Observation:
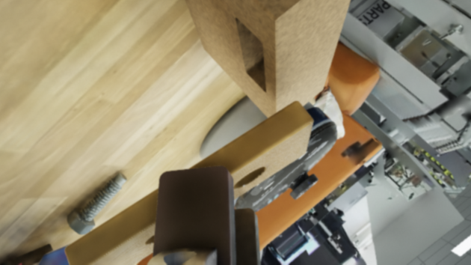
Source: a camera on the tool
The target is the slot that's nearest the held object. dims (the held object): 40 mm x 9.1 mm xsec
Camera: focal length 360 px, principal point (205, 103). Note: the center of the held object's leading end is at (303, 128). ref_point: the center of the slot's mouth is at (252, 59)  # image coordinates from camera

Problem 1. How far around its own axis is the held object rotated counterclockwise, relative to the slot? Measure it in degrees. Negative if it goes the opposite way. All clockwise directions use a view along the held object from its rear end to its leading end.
+2

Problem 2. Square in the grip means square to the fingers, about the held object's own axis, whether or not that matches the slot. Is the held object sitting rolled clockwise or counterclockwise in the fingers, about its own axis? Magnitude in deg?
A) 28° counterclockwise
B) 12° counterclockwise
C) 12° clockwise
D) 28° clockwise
C

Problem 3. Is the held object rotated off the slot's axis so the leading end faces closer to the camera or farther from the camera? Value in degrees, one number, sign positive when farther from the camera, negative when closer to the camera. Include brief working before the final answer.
If it were straight, the held object would be seen about 76° from end-on
It's seen about 77° from end-on
Its rear end leans 77 - 76 = 1° farther from the camera, so its leading end points closer to the camera
Answer: -1

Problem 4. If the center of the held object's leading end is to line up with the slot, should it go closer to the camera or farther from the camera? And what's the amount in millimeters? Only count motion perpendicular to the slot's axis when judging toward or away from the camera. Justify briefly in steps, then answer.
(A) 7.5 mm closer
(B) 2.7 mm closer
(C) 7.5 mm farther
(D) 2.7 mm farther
Leading end at (303, 128), slot at (252, 59)
Gap along the axis ≈ 4.2 mm
Pushed straight in, it lands at (311, 121)
Its miss has a component of 5.2 px closer to the camera
Scale that way ≈ 0.69 px/mm
Offset = 5.2 / 0.69 = 7.5 mm
Answer: C

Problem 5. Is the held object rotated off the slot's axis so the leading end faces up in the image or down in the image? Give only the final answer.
Down

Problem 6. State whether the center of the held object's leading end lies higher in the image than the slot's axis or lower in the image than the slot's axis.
Lower

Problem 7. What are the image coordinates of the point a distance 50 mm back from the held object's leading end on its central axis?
(187, 203)

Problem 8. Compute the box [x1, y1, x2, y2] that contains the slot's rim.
[235, 16, 266, 93]

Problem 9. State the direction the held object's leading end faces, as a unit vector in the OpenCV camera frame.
[0.85, -0.53, 0.05]

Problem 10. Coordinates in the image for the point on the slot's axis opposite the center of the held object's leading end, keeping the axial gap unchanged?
(244, 66)

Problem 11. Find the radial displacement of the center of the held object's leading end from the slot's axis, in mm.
33.3 mm
